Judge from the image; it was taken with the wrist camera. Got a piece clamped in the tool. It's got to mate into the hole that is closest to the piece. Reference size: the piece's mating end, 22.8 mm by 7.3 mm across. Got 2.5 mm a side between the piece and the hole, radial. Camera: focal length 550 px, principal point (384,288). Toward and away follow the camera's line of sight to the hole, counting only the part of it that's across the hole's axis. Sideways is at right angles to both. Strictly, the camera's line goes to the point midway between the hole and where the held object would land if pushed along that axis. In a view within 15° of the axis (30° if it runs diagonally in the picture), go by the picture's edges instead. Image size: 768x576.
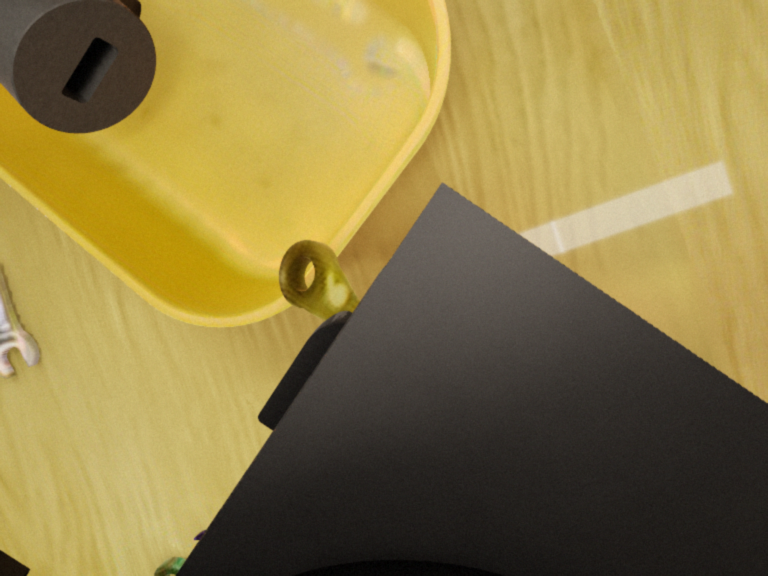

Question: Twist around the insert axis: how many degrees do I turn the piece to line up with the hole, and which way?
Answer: 9°, clockwise
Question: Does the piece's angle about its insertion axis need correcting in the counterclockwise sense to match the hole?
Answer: No.
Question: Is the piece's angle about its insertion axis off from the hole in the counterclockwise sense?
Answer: Yes.
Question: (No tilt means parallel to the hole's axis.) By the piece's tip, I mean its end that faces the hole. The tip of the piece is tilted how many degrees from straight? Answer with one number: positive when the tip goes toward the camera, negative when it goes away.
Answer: -14°
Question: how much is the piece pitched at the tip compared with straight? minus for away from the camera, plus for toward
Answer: -14°
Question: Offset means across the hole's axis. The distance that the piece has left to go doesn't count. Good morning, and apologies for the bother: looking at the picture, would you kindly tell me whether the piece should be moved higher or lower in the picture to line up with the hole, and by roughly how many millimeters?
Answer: Lower, by 3.4 mm
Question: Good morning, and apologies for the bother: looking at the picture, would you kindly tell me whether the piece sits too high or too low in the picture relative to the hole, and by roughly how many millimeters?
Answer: Too high, by 3.4 mm
